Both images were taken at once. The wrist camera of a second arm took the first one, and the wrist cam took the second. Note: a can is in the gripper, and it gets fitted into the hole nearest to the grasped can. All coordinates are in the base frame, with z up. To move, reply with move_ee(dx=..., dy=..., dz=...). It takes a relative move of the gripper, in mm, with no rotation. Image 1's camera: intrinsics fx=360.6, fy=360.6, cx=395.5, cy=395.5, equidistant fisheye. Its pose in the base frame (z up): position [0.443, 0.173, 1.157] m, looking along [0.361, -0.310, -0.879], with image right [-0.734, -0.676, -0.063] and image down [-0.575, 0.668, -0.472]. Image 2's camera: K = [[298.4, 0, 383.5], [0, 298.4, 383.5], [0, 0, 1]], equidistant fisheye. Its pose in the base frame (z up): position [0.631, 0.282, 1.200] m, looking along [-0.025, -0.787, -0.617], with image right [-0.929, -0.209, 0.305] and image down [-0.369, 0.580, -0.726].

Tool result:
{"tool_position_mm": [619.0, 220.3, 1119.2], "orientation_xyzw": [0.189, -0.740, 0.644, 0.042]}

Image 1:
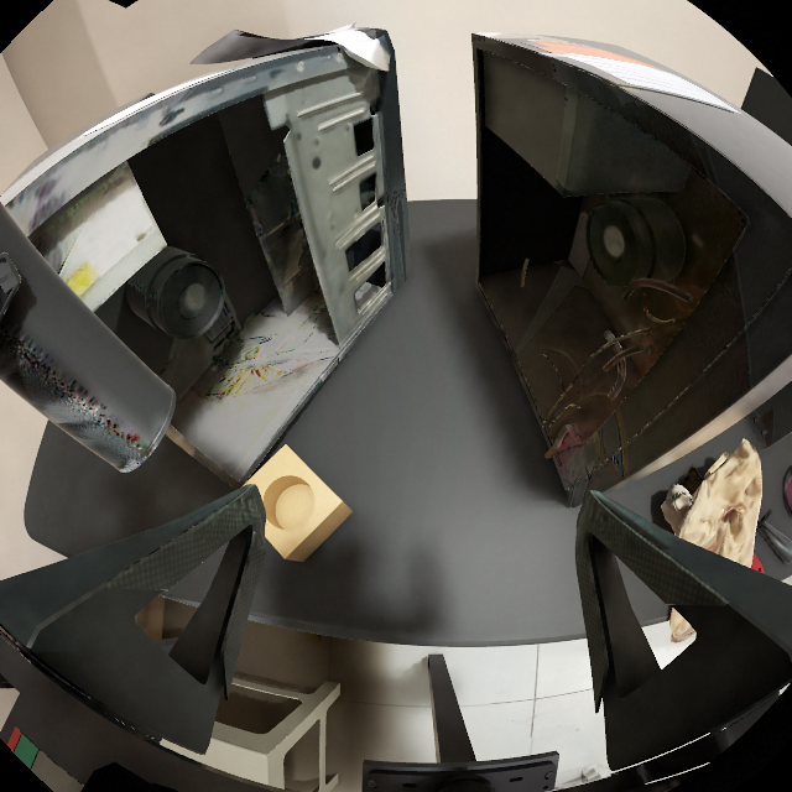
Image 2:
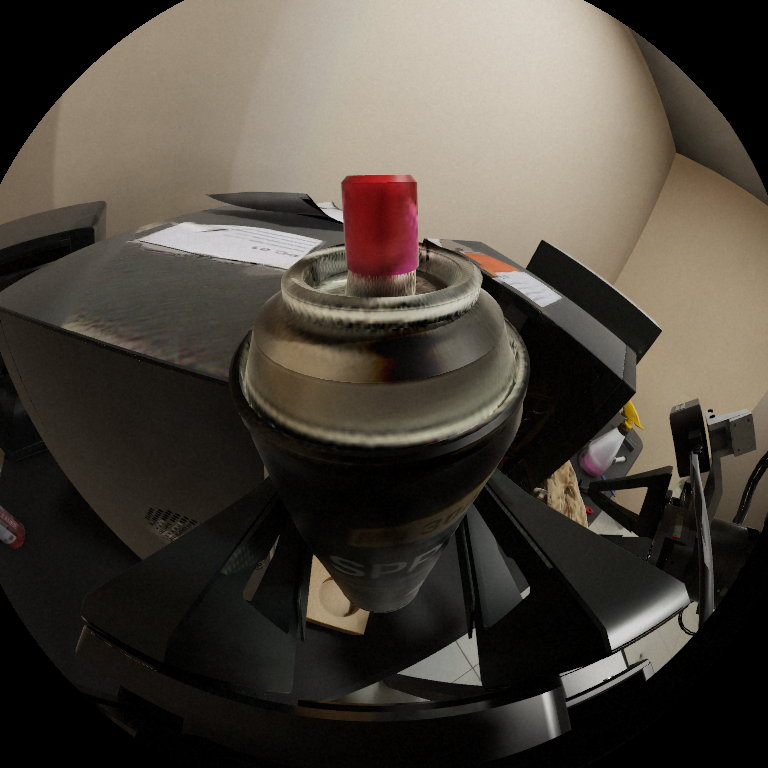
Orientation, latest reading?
[0.189, -0.740, 0.644, 0.042]
